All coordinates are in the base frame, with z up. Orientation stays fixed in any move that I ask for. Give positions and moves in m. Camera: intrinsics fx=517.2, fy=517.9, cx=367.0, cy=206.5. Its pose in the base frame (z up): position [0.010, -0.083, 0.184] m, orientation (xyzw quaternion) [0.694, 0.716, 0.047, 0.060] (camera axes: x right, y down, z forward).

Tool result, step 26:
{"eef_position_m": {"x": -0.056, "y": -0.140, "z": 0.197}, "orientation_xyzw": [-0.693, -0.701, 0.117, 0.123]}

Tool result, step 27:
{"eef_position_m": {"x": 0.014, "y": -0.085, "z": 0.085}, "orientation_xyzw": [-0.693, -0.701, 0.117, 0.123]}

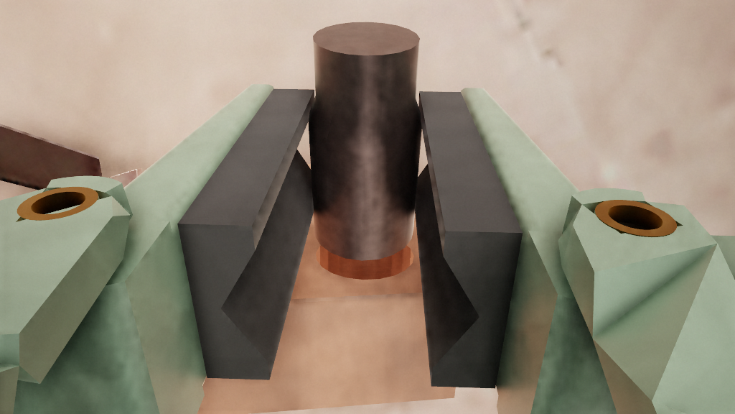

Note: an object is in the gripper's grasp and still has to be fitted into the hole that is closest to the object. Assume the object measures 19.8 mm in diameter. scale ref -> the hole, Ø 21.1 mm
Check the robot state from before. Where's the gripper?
{"x": 0.014, "y": -0.085, "z": 0.085}
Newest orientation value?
[-0.693, -0.701, 0.117, 0.123]
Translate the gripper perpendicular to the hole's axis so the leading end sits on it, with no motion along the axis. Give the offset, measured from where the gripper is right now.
{"x": -0.001, "y": 0.000, "z": -0.006}
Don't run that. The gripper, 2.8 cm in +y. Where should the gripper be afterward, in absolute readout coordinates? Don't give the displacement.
{"x": 0.014, "y": -0.057, "z": 0.085}
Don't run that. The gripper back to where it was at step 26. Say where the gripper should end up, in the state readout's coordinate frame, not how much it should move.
{"x": -0.056, "y": -0.140, "z": 0.197}
